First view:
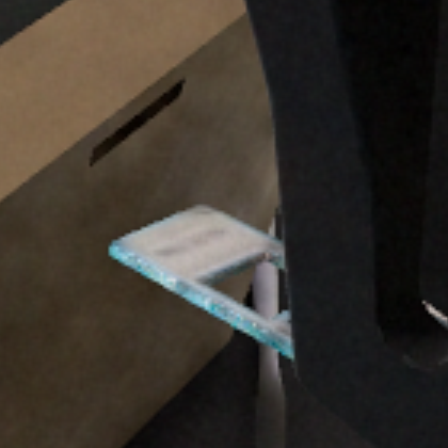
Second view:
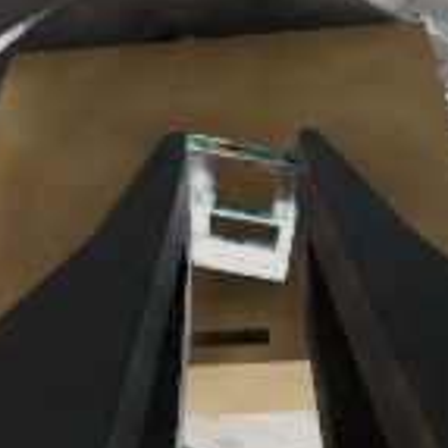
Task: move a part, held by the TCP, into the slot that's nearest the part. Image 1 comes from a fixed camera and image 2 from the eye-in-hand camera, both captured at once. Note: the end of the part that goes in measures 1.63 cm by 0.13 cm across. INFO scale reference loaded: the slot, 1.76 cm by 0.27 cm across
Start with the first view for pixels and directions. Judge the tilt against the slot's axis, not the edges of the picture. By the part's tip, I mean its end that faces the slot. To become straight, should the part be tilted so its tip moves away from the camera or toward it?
It should be tilted so its tip moves toward the camera.
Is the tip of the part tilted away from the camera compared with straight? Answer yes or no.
yes
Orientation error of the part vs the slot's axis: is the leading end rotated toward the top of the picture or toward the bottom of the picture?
down
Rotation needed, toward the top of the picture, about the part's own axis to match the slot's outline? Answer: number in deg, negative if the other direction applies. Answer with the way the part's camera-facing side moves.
-10
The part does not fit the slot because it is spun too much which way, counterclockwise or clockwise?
clockwise
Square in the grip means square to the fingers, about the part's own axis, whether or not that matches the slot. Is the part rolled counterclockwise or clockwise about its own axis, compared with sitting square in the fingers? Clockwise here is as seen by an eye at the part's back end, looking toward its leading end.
clockwise
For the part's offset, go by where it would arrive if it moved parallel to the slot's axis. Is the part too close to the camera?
No.
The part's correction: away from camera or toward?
Toward the camera.
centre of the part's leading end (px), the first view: (154, 225)
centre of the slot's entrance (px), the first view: (138, 121)
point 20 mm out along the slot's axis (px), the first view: (303, 210)
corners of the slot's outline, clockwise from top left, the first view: (92, 149), (185, 76), (180, 95), (88, 168)
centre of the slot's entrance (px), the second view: (216, 338)
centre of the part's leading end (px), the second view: (237, 269)
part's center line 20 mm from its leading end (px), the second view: (243, 212)
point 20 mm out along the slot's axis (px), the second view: (199, 265)
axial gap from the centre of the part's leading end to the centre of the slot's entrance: 6.9 mm
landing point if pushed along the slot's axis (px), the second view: (242, 293)
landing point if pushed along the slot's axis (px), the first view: (101, 195)
